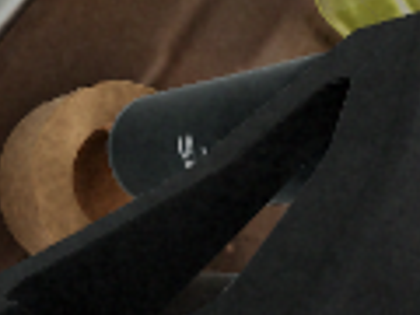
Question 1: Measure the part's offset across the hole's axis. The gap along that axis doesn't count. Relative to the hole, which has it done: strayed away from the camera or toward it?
away

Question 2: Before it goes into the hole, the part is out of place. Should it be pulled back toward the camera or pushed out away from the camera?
Pulled back

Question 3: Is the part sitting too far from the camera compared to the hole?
Yes

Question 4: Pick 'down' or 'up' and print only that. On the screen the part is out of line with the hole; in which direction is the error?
up

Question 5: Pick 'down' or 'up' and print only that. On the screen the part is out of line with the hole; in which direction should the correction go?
down

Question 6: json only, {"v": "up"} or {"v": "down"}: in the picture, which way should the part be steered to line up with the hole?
{"v": "down"}
